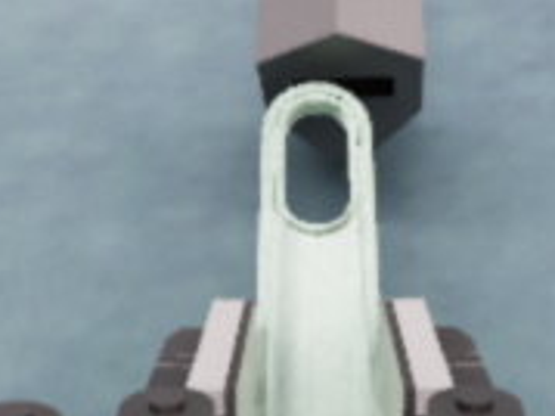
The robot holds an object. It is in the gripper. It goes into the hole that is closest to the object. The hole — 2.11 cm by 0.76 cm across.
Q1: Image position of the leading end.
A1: (316, 89)
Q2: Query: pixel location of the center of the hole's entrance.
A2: (341, 88)
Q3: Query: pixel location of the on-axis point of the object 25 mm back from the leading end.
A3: (317, 208)
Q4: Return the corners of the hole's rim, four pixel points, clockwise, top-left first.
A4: (288, 79), (394, 76), (394, 96), (291, 99)
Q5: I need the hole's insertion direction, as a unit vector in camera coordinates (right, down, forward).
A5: [0.01, -0.84, 0.54]
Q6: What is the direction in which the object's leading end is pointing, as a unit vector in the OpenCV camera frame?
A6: [-0.01, -0.88, 0.48]
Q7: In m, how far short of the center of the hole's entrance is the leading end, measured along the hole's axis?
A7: 0.004 m
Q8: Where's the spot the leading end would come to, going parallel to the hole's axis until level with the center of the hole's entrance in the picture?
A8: (316, 72)
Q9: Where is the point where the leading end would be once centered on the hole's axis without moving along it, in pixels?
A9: (341, 104)
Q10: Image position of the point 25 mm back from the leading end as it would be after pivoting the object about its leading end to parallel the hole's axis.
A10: (314, 205)
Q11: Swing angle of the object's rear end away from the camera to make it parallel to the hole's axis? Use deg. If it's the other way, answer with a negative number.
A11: -4
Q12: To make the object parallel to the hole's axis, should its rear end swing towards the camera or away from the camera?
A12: Towards
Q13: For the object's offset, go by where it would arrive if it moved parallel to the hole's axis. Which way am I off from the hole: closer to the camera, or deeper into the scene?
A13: Closer to the camera.
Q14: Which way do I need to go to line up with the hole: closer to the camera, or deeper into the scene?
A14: Deeper into the scene.
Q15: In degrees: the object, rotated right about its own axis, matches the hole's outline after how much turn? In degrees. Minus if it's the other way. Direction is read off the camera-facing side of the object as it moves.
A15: -4
